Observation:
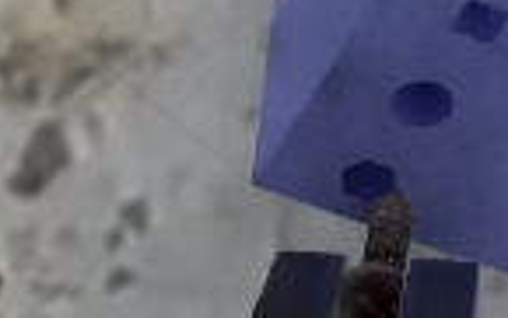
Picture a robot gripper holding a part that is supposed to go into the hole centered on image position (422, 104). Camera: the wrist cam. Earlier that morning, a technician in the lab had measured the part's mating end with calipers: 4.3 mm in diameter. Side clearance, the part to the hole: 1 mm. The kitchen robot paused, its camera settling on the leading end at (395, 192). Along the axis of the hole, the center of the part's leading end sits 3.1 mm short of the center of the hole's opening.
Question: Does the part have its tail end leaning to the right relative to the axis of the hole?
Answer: No

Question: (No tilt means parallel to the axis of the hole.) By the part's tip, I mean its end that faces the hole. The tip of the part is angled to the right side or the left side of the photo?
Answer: It is angled to the right side.

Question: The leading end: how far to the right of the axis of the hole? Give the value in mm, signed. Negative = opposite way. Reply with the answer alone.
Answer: -2.6

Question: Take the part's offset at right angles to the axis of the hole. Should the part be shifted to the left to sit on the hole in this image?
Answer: No

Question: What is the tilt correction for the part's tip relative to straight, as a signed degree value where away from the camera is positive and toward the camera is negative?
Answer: -7°

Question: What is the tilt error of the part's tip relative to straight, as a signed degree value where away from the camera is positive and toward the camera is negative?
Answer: +7°

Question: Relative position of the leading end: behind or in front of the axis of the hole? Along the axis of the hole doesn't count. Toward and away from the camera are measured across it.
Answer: Behind

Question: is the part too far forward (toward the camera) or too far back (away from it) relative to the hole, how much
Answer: too far back, 9.3 mm

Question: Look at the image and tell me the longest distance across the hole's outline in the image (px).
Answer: 64 px

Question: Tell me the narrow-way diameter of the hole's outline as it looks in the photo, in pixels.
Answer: 46 px

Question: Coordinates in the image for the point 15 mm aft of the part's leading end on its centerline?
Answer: (374, 307)

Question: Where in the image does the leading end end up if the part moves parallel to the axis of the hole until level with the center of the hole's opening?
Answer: (396, 168)

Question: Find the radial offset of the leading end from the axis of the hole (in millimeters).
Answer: 9.6 mm
